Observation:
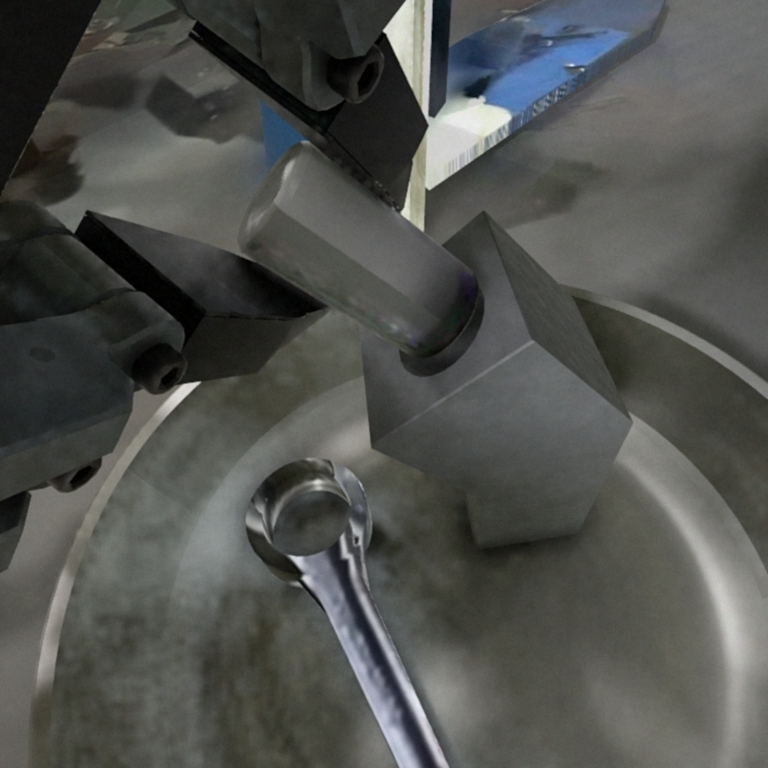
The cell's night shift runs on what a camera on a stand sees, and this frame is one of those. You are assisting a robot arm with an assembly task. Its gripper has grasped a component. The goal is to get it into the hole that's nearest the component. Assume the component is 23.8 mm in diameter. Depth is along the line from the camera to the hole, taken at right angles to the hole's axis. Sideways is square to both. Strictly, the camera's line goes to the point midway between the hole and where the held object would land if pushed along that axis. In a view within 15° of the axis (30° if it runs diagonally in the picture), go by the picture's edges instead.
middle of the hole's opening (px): (439, 326)
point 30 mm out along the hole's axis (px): (344, 258)
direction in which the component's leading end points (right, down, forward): [0.74, 0.41, 0.53]
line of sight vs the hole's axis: 53°
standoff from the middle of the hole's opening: 2.5 mm
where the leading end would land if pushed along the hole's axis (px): (448, 319)
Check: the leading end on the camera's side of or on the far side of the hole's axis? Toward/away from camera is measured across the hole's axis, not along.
camera's side
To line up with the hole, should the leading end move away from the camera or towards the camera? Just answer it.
away
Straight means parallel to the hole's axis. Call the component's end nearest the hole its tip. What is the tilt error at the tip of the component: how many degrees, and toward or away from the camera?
4° toward the camera
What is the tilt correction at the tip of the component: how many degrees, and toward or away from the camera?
4° away from the camera
